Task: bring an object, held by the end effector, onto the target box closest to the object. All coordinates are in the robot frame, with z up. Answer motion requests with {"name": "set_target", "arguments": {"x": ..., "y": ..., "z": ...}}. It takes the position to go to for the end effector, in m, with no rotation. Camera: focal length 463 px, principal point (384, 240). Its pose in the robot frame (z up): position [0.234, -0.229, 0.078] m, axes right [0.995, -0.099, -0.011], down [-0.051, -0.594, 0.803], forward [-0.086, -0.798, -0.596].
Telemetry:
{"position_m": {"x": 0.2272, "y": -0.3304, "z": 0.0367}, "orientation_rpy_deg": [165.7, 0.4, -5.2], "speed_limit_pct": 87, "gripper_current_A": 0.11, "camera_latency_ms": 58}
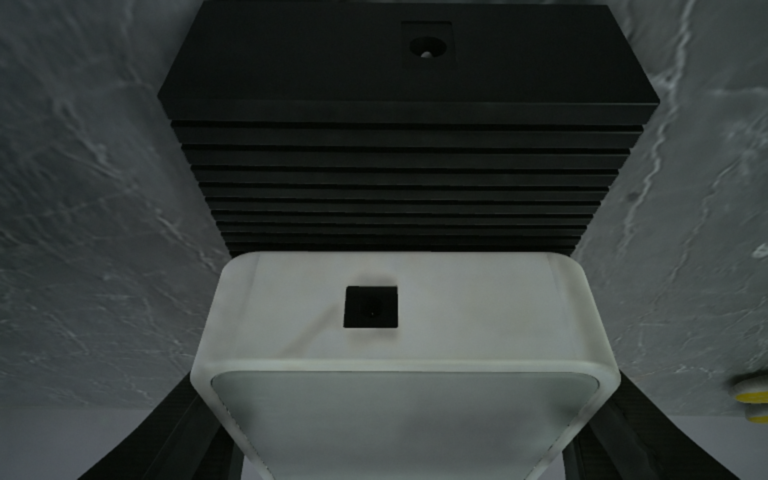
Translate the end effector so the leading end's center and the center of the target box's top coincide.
{"name": "set_target", "arguments": {"x": 0.2273, "y": -0.3200, "z": 0.0305}}
